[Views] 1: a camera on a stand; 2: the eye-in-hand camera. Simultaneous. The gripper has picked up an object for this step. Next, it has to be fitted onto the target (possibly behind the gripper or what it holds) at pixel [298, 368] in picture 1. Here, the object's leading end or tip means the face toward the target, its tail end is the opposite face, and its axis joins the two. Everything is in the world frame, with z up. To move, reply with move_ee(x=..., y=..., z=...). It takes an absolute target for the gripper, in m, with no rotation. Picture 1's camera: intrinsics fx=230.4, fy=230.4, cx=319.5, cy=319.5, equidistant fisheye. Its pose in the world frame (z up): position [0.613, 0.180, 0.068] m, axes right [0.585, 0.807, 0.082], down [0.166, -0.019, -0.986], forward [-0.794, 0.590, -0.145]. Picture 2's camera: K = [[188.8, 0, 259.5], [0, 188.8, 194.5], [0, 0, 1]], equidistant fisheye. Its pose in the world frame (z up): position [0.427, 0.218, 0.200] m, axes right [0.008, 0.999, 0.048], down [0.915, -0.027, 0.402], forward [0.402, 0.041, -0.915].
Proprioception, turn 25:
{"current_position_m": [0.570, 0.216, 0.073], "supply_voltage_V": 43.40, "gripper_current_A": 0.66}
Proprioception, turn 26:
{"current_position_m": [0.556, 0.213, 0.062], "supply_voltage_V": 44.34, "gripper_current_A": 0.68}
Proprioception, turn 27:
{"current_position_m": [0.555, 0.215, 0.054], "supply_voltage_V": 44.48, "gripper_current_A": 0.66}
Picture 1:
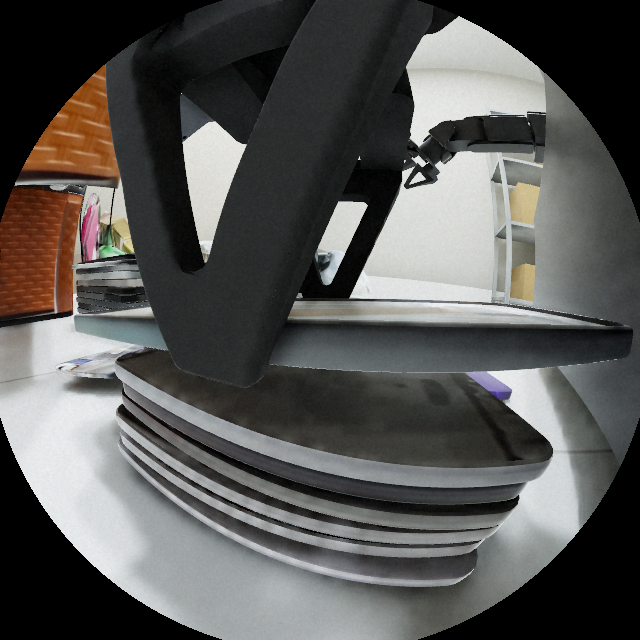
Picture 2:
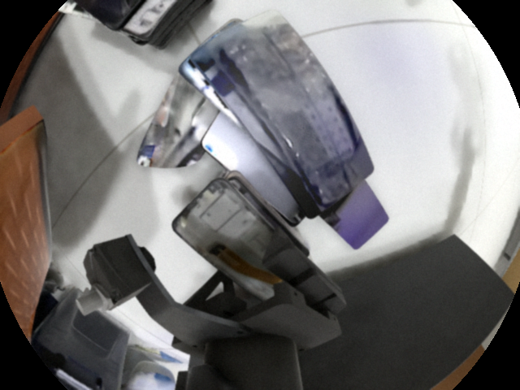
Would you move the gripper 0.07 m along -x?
move_ee(x=0.485, y=0.215, z=0.054)

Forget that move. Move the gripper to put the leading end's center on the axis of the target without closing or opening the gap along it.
move_ee(x=0.551, y=0.215, z=0.054)

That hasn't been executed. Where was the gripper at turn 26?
[0.556, 0.213, 0.062]
